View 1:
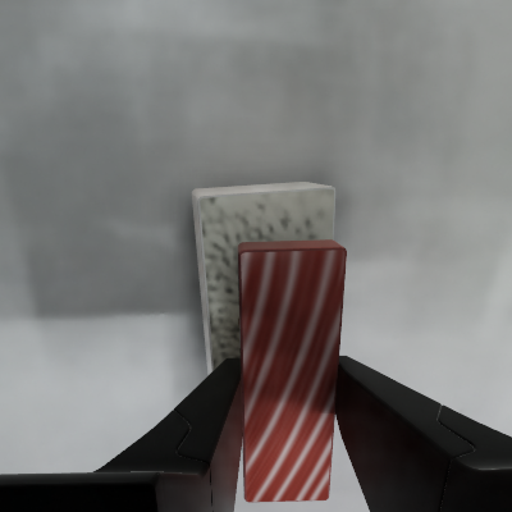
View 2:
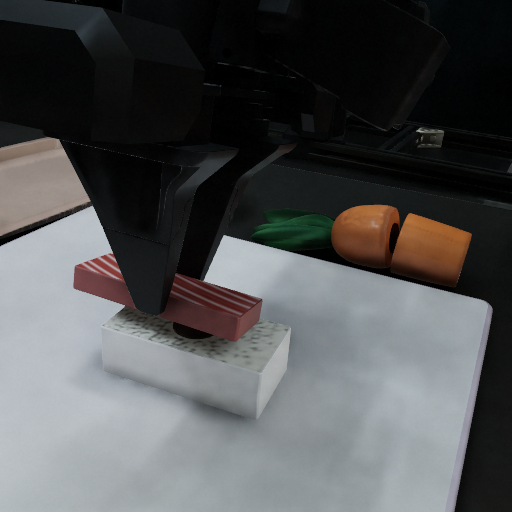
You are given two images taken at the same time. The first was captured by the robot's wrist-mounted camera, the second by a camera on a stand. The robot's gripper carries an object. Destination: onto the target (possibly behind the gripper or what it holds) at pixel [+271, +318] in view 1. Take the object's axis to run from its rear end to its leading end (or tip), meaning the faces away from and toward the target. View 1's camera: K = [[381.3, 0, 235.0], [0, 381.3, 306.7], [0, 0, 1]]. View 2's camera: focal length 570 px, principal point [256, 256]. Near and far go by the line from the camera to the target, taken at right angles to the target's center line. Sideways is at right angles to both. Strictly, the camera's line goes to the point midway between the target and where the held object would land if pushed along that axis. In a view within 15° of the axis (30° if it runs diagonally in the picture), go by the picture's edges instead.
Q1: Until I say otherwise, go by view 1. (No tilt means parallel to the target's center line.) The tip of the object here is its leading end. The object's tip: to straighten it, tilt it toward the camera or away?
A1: Toward, by 6°.

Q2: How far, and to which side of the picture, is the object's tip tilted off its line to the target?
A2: 7° to the right

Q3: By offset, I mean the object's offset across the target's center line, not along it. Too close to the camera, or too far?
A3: Too far.

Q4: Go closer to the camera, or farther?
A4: Closer.

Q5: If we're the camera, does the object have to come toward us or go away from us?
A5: toward us
